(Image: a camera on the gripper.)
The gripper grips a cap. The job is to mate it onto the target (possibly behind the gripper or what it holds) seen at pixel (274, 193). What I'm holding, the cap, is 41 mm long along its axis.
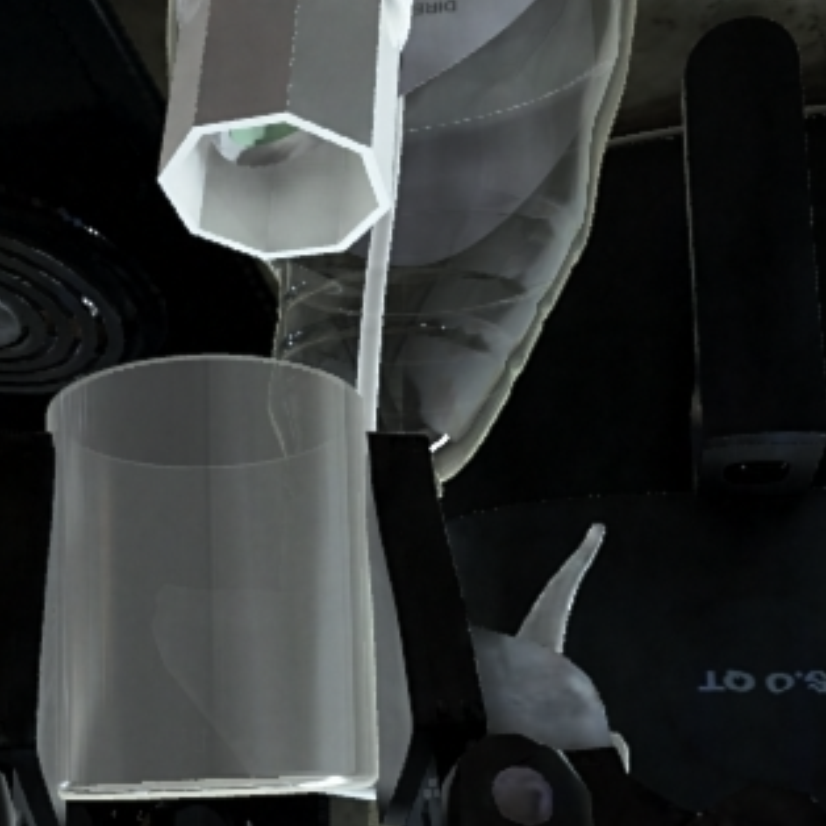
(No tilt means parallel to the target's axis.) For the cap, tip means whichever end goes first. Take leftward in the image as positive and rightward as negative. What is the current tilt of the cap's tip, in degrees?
8°
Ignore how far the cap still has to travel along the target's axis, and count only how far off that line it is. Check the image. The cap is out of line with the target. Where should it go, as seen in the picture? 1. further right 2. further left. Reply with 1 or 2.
1
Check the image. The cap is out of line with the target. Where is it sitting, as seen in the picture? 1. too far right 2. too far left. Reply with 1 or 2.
2
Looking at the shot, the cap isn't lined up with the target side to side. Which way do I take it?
Right
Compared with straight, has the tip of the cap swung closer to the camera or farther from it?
closer
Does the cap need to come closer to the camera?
No.
